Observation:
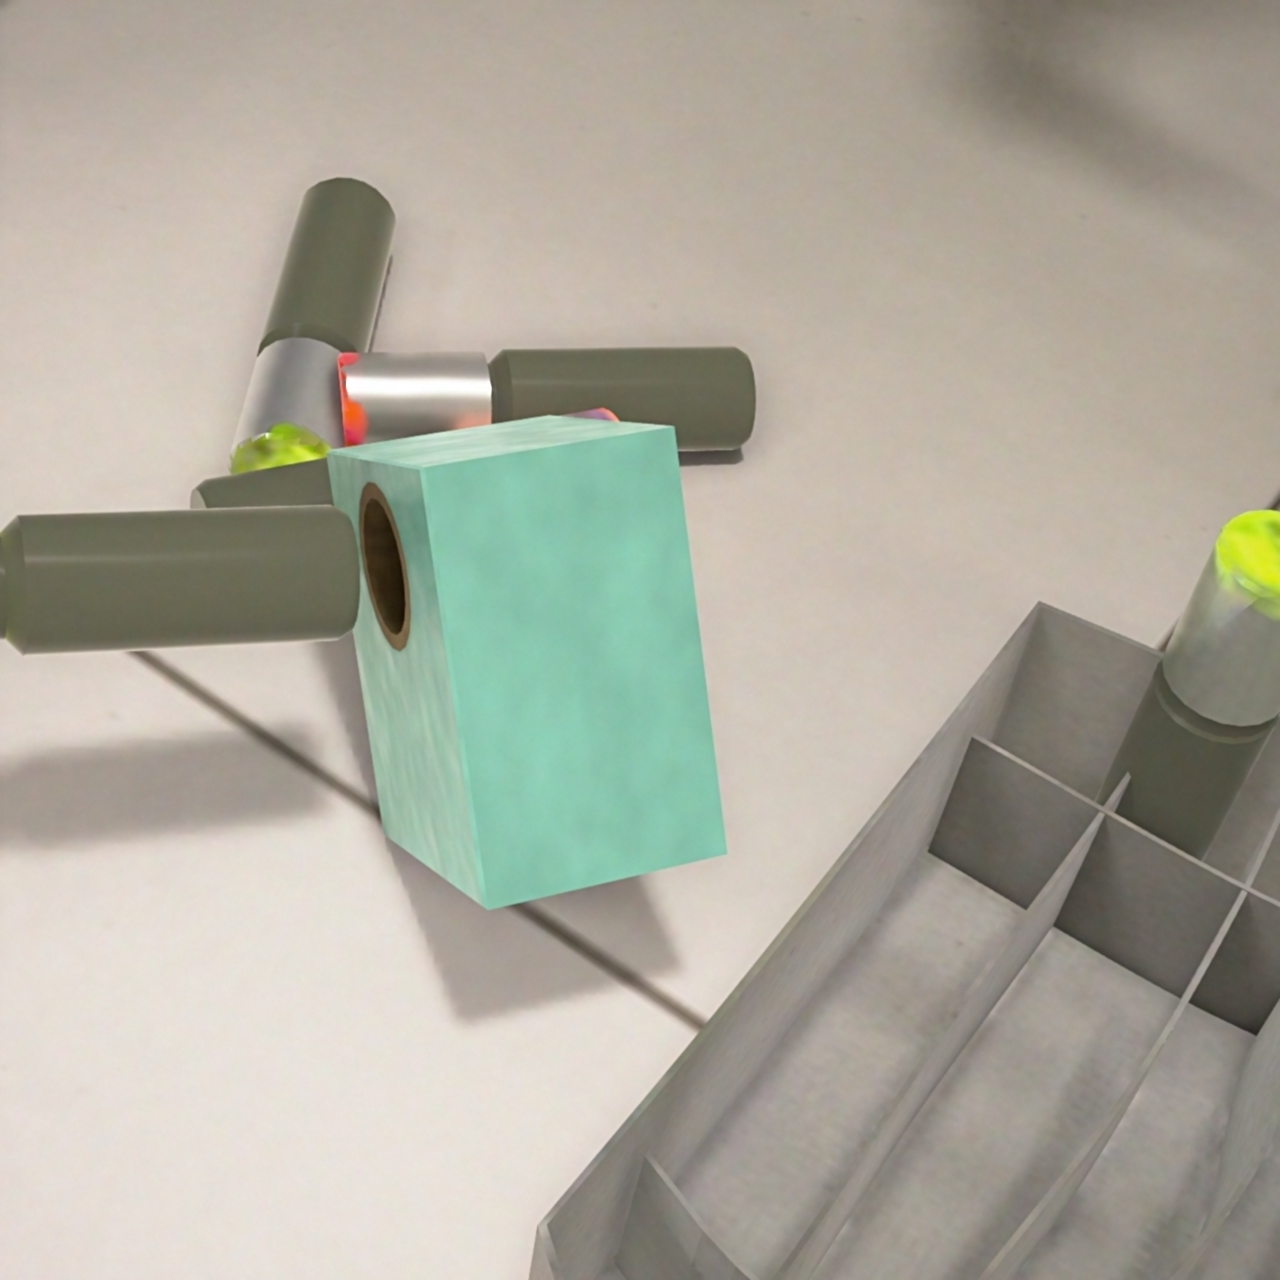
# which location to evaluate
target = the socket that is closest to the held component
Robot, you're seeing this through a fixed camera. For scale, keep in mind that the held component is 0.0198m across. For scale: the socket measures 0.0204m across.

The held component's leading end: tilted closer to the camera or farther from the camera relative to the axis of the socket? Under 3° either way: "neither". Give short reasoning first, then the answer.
If it were straight, the held component would be seen about 77° from end-on
It's seen about 77° from end-on
Its back end leans 77 - 77 = 0°
Answer: neither
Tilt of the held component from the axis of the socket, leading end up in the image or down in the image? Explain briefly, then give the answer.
Leading end at [346, 571]
30 mm back along its center line: [140, 580]
If it were straight, that would be at [144, 607]
The difference has a component of 27.3 px up in the image
At about 7.0 px/mm, that's 27.3 / 7.0 = 3.9 mm
Its back end leans asin(3.9 / 30) = 7° that way, so its leading end points down in the image
Answer: down
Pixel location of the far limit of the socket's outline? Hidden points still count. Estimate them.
[367, 569]
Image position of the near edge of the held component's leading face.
[361, 569]
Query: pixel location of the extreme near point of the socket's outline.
[401, 563]
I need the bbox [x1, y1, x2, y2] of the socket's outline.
[363, 498, 405, 635]
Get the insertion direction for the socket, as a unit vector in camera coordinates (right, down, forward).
[0.92, -0.18, 0.34]
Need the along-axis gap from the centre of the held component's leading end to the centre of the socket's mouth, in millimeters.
5.8
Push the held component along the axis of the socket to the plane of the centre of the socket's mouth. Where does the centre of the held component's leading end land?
[384, 565]
